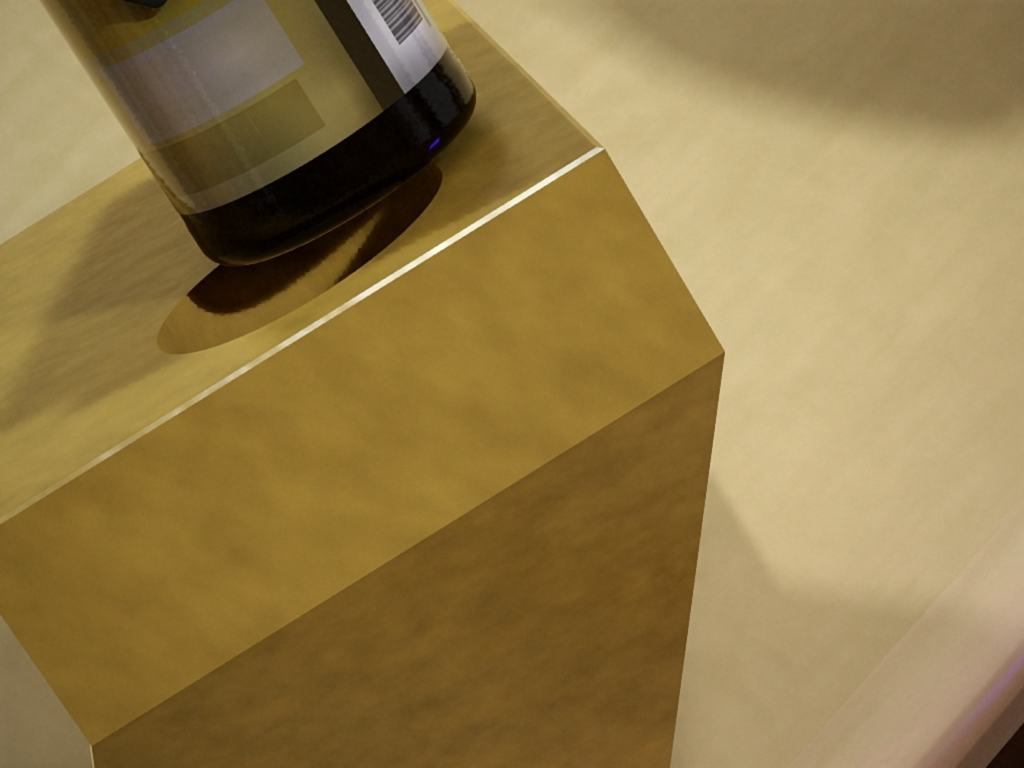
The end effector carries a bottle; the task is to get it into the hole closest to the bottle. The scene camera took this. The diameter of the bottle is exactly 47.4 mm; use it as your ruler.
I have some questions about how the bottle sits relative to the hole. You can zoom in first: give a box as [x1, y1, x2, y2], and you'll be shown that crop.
[0, 0, 610, 610]
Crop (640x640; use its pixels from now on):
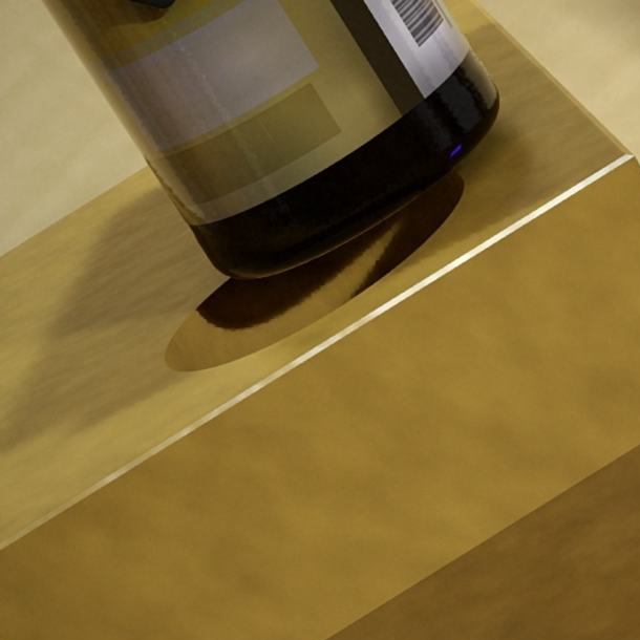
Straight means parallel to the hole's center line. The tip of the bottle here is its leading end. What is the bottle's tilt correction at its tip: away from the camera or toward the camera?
The tip needs 2° away from the camera.
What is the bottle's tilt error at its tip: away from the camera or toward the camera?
The tip is off by 2° toward the camera.
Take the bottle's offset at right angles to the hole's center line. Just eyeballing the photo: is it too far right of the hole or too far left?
It's too far right.
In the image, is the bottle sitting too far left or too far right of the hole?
Right
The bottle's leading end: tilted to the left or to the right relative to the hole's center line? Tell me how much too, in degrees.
right, 1°
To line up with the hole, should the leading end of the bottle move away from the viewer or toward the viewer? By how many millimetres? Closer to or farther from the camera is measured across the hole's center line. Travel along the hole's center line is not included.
toward, 16.1 mm
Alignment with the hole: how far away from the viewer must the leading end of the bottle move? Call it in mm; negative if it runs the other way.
-16.1
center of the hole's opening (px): [313, 269]
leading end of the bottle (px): [367, 195]
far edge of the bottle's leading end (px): [349, 169]
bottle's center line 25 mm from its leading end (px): [273, 47]
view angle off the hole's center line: 76°
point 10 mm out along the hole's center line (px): [275, 209]
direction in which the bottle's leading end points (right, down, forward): [0.51, 0.81, 0.28]
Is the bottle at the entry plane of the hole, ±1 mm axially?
yes
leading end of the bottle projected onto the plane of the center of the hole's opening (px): [370, 200]
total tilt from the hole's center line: 2°
